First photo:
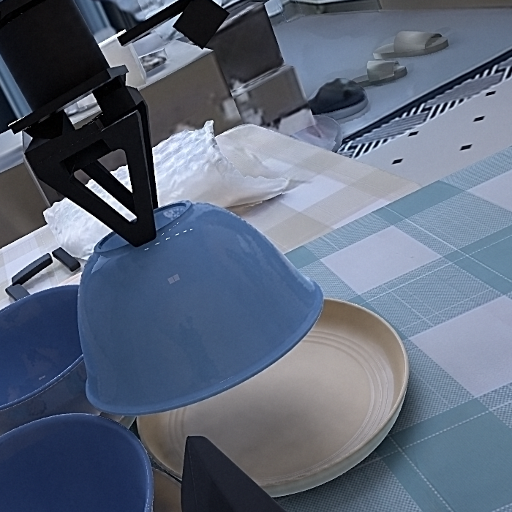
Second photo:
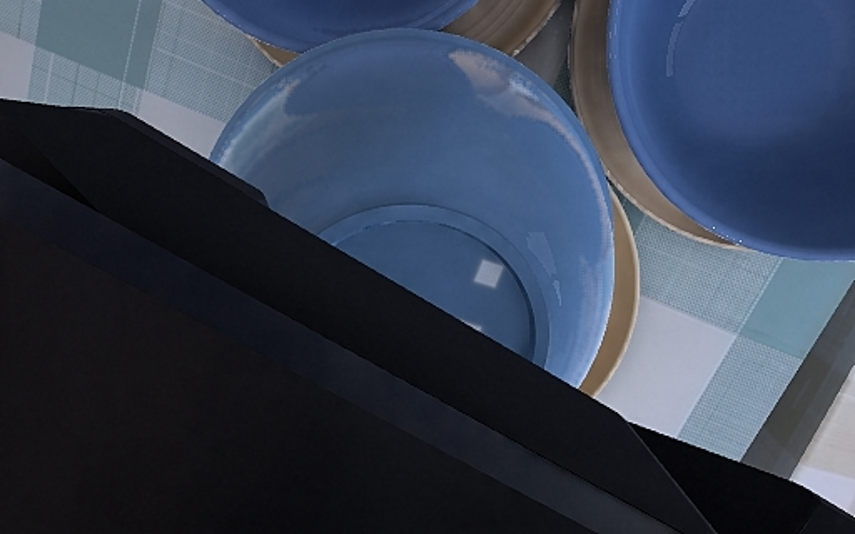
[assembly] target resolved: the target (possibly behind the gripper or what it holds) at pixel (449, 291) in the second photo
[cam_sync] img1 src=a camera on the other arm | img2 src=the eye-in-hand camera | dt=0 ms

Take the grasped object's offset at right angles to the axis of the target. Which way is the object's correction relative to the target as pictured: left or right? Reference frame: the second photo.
Right

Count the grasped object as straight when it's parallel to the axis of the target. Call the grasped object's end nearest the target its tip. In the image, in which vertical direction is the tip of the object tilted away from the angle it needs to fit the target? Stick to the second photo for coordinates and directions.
Up

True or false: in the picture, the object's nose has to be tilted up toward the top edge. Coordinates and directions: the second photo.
False

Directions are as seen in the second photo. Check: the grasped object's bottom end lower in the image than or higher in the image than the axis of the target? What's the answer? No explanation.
Higher

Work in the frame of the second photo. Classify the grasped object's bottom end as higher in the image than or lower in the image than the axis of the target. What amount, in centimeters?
3.47 cm higher
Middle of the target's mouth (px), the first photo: (260, 378)
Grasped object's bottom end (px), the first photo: (199, 339)
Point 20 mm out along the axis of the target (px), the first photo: (250, 357)
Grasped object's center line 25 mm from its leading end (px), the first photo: (182, 307)
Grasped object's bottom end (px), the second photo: (407, 254)
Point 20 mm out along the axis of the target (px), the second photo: (445, 302)
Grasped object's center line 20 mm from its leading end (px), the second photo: (408, 267)
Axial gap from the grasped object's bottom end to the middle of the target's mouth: 6.70 cm
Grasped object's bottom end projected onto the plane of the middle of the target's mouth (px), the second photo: (430, 228)
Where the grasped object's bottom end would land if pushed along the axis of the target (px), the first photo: (234, 412)

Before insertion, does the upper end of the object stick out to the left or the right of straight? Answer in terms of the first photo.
left

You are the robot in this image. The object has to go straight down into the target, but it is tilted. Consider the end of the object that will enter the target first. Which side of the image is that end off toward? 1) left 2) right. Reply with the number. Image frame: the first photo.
2
